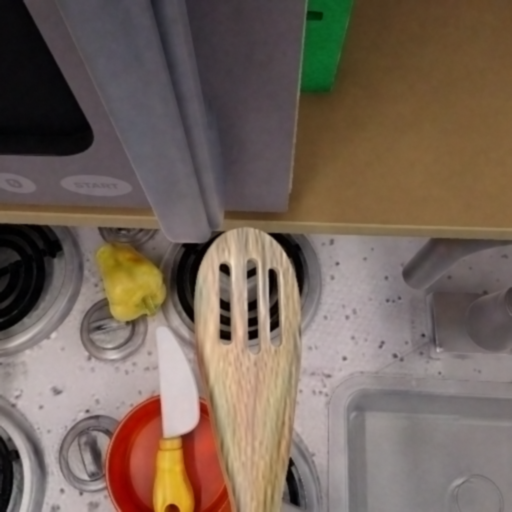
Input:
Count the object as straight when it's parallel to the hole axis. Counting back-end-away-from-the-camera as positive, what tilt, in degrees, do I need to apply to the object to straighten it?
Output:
-4 degrees
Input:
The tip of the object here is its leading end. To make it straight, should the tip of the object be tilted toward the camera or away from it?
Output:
The tip should be tilted 4° away from the camera.
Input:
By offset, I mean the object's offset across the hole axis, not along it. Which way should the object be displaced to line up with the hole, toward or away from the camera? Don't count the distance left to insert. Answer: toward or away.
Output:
toward
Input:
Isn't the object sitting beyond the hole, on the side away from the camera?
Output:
Yes
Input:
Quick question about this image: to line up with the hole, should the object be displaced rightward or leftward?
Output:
It should be displaced rightward.
